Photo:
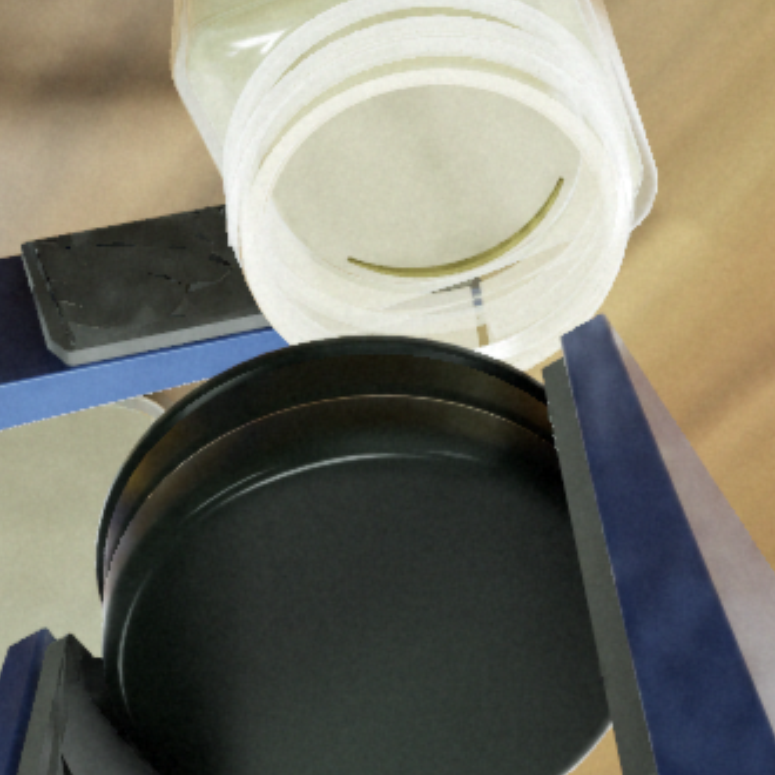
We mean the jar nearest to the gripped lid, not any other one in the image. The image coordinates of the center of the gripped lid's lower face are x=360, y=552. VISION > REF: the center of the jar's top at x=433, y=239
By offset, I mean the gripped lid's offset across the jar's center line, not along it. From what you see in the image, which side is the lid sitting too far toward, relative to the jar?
The left
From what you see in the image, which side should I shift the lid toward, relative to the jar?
The right
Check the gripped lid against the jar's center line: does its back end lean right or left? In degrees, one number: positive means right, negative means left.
+2
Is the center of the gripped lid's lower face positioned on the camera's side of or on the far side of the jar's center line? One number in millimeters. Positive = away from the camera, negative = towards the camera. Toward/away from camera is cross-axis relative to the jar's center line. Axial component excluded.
+5
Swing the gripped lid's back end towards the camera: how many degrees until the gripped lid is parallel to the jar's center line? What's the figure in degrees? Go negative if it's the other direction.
-1
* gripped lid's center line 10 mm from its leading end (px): x=371, y=637
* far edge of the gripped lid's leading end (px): x=383, y=744
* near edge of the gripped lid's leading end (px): x=333, y=332
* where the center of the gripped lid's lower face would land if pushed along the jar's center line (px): x=343, y=291
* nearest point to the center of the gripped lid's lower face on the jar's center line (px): x=468, y=496
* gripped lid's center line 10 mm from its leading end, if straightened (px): x=366, y=640
